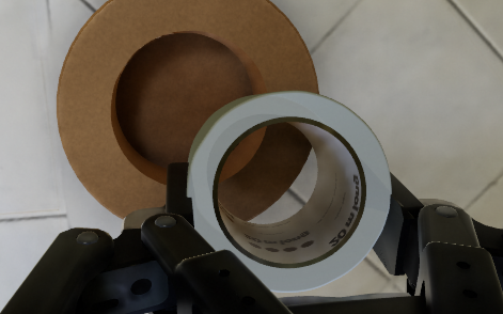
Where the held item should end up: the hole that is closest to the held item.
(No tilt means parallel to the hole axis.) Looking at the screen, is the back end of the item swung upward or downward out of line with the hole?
upward

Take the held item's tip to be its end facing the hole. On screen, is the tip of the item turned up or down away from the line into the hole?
down

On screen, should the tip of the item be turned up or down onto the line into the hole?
up

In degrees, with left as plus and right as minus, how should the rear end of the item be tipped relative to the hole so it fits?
-5°

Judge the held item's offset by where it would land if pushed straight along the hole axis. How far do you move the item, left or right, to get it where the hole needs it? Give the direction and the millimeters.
26.7 mm left

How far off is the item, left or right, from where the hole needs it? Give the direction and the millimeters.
26.7 mm right

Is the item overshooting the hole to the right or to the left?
right

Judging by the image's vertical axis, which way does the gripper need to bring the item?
Up

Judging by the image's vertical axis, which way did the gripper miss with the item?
Down

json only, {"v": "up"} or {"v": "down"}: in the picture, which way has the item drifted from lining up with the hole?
{"v": "down"}
